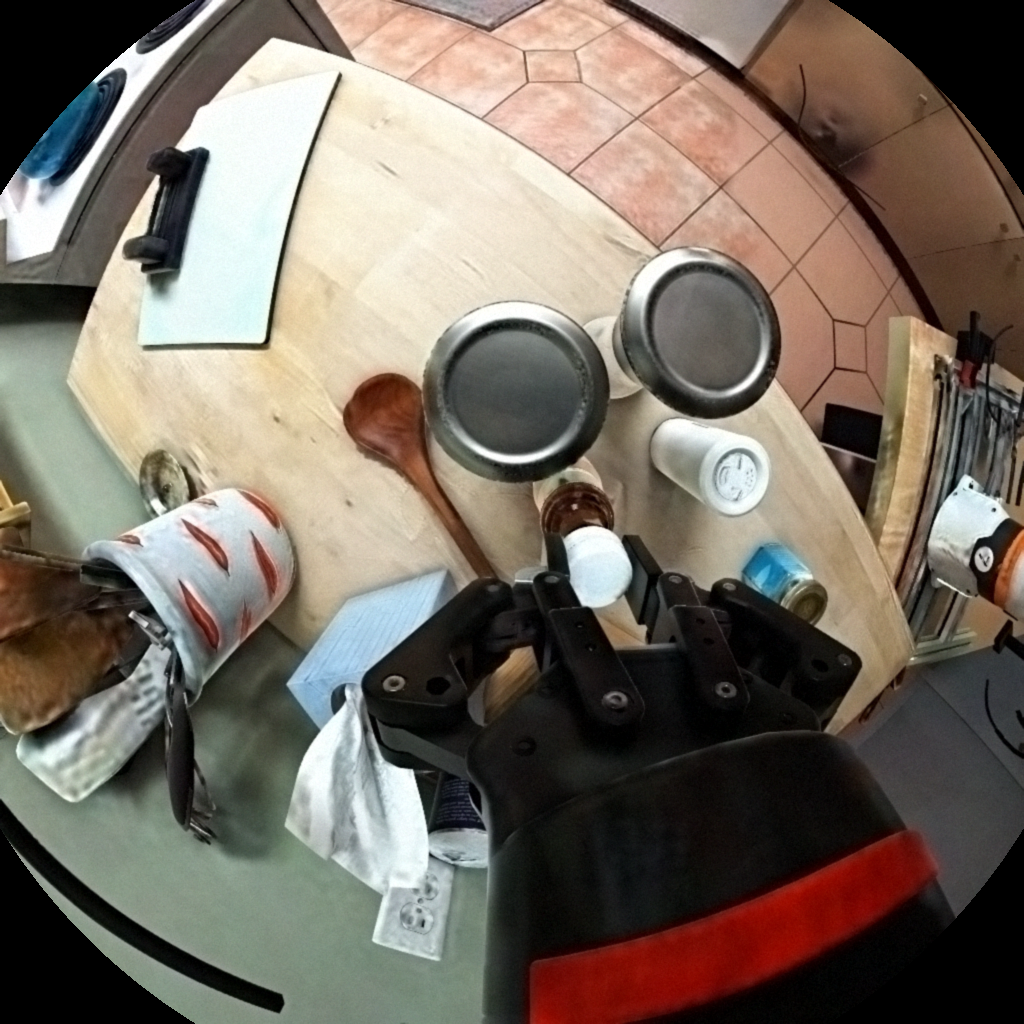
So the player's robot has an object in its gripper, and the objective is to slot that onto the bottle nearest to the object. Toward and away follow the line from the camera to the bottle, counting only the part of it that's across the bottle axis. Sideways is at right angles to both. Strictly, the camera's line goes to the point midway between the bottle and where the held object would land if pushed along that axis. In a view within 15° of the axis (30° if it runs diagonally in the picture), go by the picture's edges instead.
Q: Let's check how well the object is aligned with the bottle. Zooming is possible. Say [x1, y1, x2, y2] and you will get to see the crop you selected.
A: [520, 470, 650, 600]
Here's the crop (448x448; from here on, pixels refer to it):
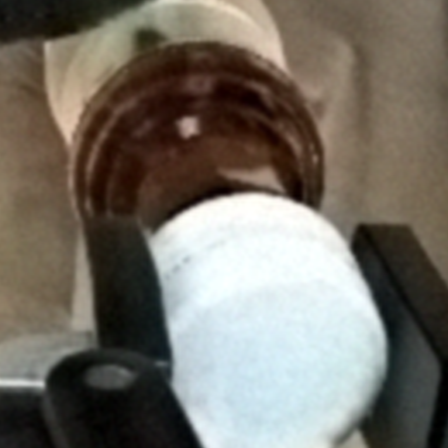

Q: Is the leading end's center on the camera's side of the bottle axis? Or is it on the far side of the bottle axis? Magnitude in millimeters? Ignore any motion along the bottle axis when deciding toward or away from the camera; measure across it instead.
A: Camera's side, 5 mm

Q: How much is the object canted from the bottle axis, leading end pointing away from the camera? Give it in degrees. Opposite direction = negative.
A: -5

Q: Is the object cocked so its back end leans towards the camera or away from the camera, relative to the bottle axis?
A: Away
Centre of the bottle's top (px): (225, 256)
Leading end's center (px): (240, 300)
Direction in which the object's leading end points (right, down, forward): [0.00, -0.37, 0.93]
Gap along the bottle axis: 27 mm
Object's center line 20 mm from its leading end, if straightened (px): (264, 373)
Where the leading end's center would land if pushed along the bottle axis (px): (215, 223)
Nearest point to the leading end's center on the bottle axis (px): (252, 336)
